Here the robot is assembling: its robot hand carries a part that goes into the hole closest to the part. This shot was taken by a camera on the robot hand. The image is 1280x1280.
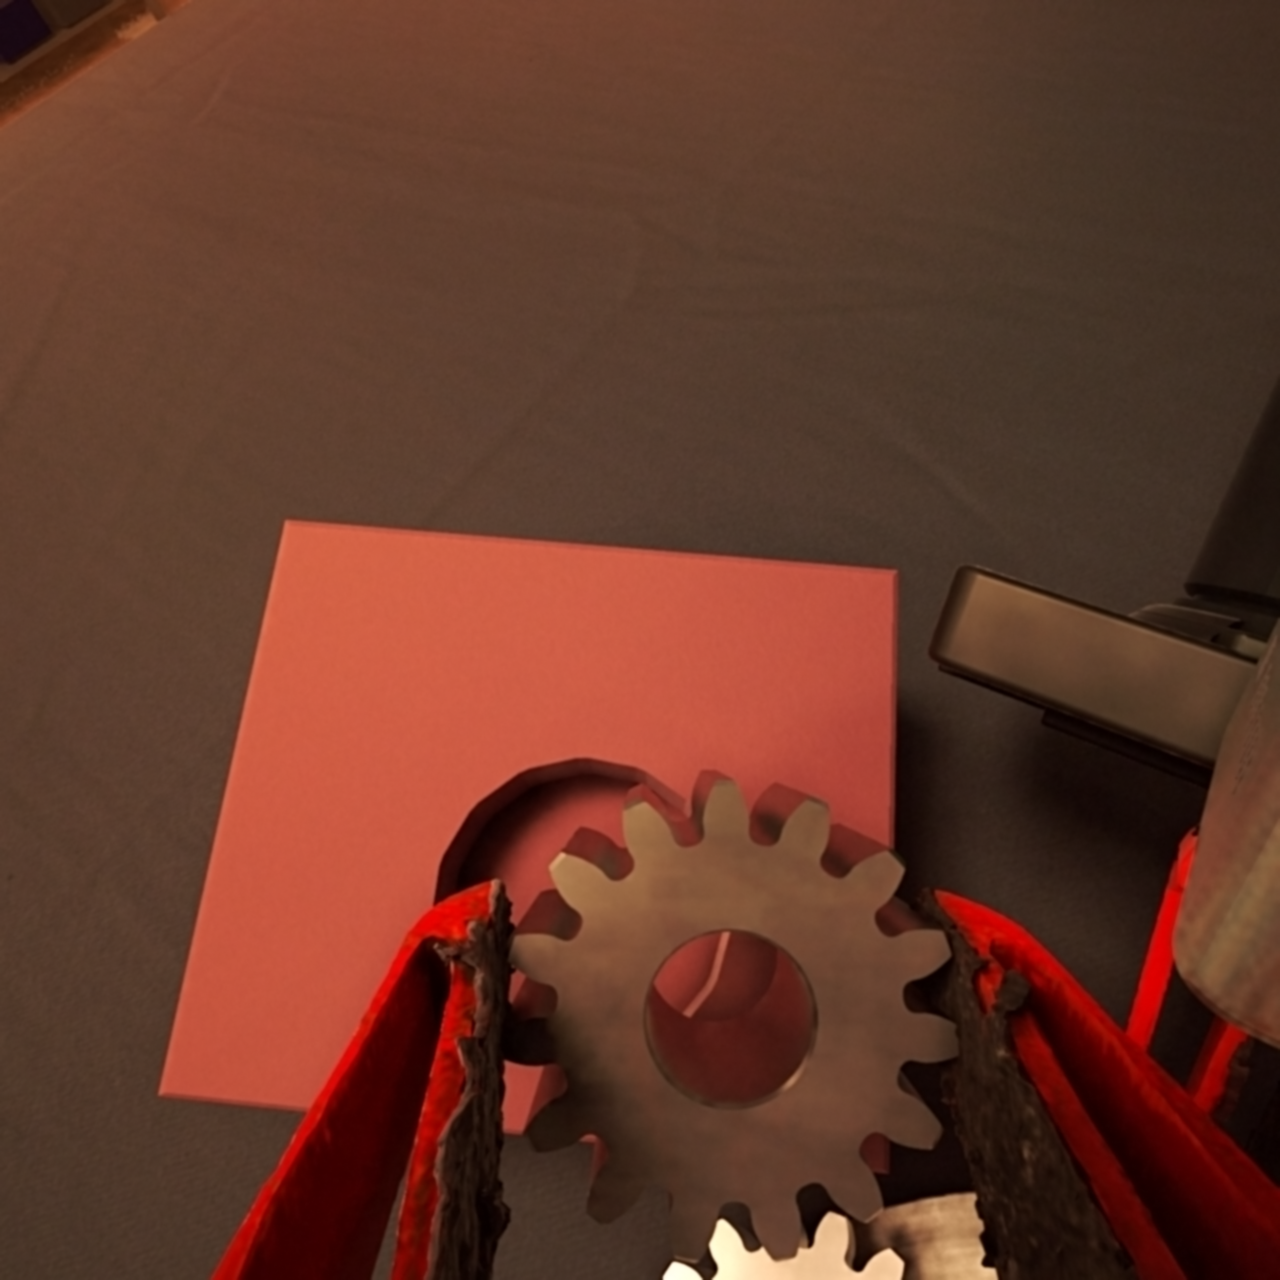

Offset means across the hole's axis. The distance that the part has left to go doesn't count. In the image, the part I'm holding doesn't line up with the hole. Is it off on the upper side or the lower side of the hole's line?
lower
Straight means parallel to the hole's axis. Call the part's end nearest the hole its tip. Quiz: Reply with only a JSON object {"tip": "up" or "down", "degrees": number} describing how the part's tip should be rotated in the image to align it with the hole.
{"tip": "down", "degrees": 11.6}
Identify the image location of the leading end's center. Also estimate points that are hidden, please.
[711, 953]
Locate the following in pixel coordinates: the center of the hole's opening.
[581, 906]
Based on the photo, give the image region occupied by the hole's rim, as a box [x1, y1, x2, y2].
[433, 757, 731, 1068]
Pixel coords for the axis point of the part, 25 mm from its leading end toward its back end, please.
[730, 1017]
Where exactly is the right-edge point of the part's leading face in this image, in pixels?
[894, 953]
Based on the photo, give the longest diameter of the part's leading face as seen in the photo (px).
372 px
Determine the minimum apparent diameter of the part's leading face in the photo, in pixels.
361 px
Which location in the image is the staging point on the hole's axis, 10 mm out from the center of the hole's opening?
[576, 904]
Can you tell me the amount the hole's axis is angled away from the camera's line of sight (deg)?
4.3°
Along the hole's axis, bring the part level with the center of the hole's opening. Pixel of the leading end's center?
[700, 949]
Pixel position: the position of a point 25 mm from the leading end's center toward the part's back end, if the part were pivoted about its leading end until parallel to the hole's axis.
[728, 958]
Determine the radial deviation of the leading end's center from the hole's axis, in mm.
18 mm
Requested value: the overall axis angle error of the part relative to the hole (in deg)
11.6°
